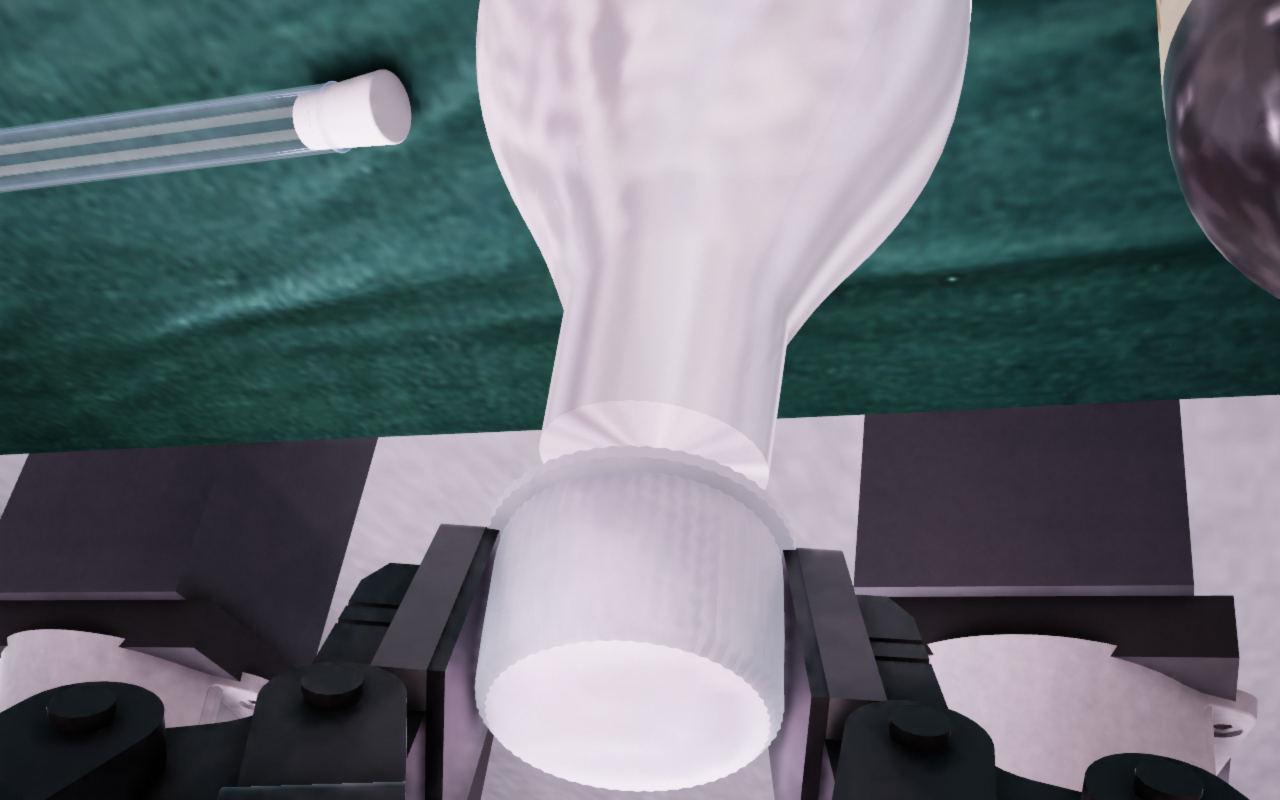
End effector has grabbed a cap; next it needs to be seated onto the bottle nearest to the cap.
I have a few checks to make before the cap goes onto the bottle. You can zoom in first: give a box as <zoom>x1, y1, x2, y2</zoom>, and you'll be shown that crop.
<zoom>390, 290, 870, 770</zoom>
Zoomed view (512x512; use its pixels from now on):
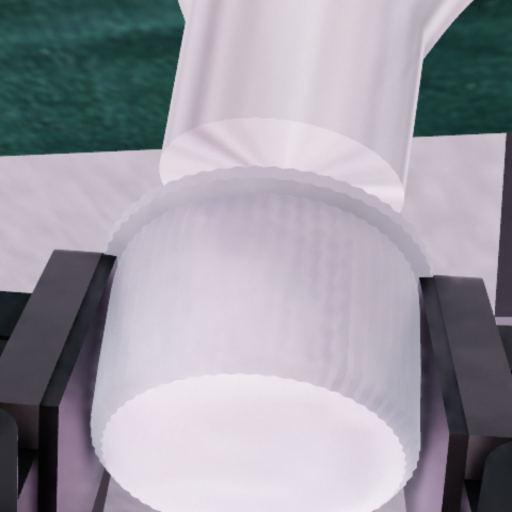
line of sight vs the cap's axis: 53°
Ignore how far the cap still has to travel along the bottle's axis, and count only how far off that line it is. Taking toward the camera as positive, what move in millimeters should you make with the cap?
4.6 mm
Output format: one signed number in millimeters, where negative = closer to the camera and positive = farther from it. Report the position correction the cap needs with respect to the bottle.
-4.6
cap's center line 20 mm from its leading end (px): [254, 441]
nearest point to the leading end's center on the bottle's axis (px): [270, 255]
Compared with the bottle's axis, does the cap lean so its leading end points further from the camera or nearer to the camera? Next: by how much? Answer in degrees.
further, 12°
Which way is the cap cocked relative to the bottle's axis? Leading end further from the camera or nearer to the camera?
further
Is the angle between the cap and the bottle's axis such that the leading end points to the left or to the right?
left
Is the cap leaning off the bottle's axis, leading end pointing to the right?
no
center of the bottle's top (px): [280, 188]
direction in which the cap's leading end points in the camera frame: [0.07, -0.72, 0.69]
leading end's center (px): [267, 275]
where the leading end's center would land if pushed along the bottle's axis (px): [278, 209]
